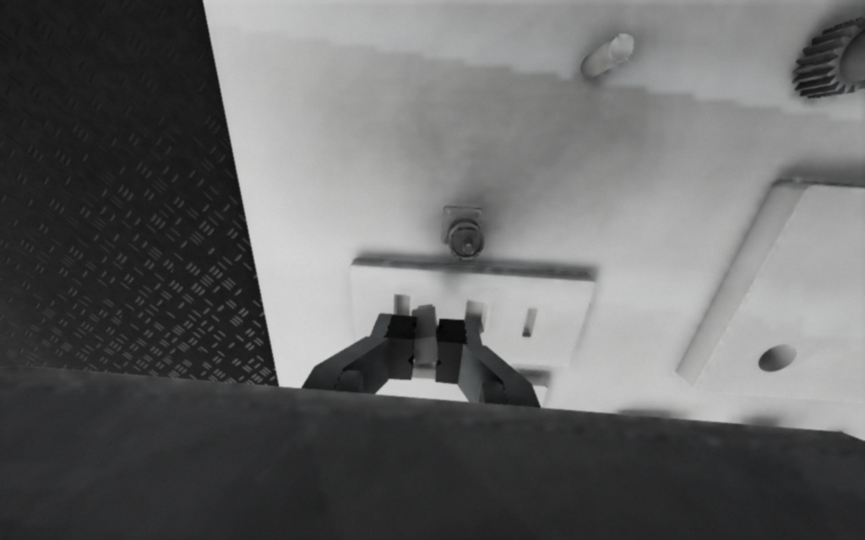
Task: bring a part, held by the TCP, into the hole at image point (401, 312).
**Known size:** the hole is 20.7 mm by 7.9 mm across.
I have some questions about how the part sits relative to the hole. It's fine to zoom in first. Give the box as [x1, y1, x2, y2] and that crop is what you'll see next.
[370, 250, 520, 400]
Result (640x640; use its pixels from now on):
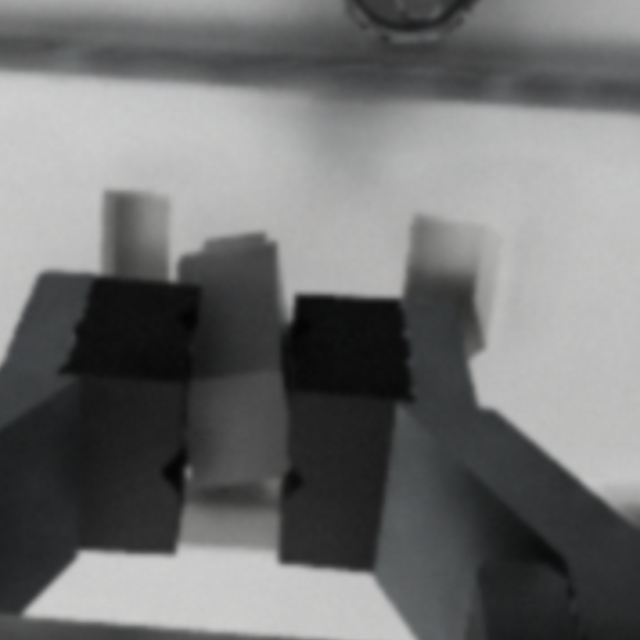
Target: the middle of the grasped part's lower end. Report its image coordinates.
(248, 318)
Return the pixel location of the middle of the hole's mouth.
(135, 269)
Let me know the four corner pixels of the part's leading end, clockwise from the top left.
(204, 239), (266, 231), (291, 395), (231, 403)
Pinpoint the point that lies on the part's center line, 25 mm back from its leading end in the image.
(237, 426)
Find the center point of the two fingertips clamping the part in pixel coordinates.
(244, 340)
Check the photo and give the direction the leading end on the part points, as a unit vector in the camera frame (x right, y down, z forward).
[0.02, -0.16, 0.99]
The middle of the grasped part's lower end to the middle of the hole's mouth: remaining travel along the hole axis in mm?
15 mm
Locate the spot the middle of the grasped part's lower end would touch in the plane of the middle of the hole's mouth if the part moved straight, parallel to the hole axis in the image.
(253, 245)
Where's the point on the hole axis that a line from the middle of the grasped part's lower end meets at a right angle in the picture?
(117, 343)
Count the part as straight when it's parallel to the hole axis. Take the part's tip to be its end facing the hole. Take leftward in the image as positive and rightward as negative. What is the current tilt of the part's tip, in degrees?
-2°
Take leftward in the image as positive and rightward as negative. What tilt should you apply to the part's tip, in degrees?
2°
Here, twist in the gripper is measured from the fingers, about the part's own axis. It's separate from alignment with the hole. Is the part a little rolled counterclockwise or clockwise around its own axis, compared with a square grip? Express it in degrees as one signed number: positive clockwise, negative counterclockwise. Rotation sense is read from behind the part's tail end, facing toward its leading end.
-13
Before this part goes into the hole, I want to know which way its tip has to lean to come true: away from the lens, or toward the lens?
Toward the lens
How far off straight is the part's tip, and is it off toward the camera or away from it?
13°, away from the camera
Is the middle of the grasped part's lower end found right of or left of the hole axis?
Right
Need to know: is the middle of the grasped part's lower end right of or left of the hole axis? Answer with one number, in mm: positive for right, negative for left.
13
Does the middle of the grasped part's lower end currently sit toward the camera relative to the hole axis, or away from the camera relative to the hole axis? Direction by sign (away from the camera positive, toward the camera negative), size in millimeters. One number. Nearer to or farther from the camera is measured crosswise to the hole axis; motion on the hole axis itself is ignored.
-5
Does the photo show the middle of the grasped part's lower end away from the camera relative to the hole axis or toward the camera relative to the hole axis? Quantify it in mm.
Toward, 5 mm
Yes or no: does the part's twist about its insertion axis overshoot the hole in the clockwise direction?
No
